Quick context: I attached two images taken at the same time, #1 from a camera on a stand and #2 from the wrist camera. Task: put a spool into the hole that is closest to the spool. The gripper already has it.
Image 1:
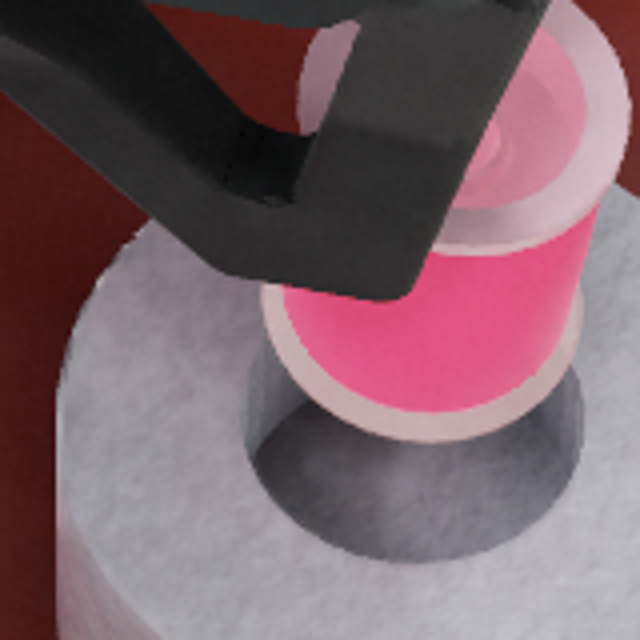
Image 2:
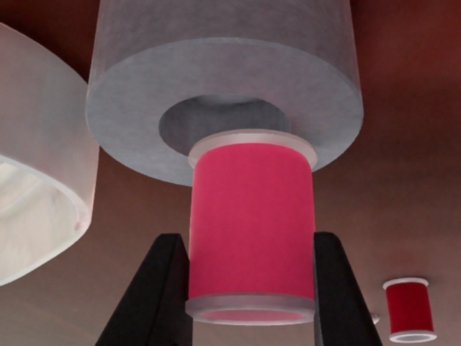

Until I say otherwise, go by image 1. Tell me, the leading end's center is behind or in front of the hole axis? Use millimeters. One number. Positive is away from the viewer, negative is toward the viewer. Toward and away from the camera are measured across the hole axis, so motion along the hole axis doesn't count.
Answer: +5.3

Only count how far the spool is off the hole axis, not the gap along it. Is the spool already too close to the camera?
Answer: No

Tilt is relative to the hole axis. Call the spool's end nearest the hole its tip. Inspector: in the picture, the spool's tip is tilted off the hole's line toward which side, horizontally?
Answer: Left

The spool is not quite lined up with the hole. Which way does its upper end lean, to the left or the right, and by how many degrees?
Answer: To the right, 4.6°

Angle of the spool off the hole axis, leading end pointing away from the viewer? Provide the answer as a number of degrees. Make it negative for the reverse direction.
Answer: +2.7

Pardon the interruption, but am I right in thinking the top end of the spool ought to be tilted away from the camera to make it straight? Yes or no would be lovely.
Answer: Yes

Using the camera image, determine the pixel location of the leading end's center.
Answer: x=421, y=305

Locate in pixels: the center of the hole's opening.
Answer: x=413, y=416

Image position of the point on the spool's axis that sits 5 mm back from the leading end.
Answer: x=428, y=269

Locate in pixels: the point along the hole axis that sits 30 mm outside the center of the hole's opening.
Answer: x=426, y=179

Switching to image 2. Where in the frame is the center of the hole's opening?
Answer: x=224, y=131

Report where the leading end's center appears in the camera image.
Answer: x=252, y=156

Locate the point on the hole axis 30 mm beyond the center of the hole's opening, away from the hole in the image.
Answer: x=223, y=291

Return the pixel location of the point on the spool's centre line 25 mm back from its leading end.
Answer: x=252, y=299

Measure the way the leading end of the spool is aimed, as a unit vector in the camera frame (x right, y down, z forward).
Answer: [0.02, -0.93, 0.37]

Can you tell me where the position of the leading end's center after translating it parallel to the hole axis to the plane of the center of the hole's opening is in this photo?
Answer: x=251, y=126

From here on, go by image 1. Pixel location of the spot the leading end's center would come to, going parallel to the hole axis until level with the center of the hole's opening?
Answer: x=418, y=353
